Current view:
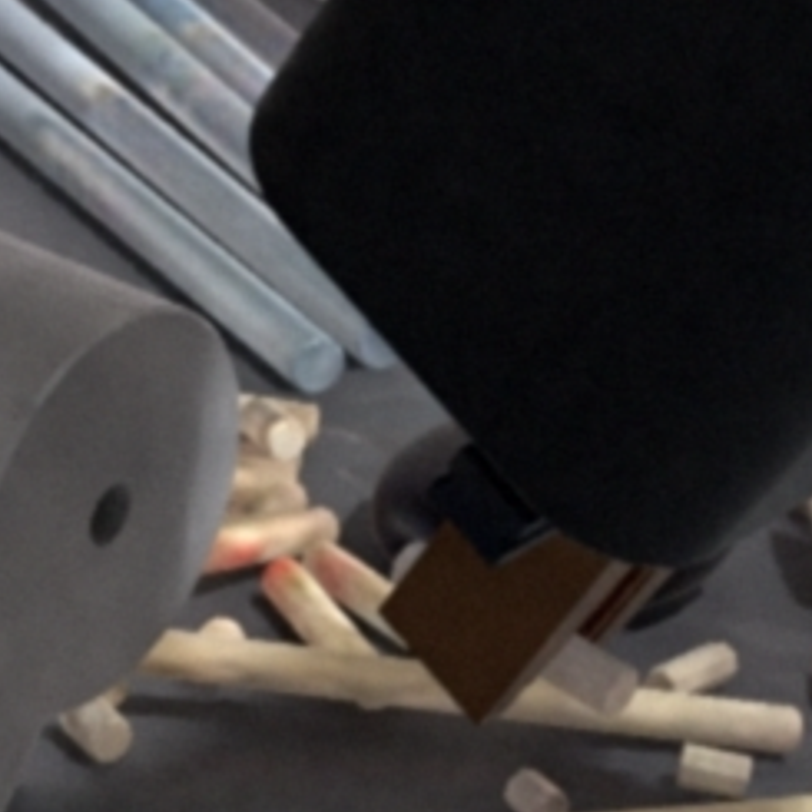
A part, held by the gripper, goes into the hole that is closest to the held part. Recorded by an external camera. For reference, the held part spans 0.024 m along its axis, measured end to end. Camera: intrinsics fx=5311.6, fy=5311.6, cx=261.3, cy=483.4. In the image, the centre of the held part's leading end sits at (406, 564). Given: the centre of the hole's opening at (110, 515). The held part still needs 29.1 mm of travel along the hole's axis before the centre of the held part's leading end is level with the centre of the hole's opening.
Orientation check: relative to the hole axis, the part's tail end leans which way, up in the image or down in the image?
Down

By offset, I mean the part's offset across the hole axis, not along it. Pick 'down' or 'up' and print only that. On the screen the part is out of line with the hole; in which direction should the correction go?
down

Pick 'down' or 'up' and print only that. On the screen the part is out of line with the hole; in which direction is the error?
up

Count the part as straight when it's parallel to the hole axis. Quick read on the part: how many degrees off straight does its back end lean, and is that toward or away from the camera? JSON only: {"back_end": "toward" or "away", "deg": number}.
{"back_end": "away", "deg": 3}

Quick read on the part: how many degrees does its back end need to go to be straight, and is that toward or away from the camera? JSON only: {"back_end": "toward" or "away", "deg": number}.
{"back_end": "toward", "deg": 3}

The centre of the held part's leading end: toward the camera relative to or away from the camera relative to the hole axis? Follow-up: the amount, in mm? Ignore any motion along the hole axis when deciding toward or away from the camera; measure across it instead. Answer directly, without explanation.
0.1 mm away
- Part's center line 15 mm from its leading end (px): (543, 647)
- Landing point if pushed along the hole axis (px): (140, 448)
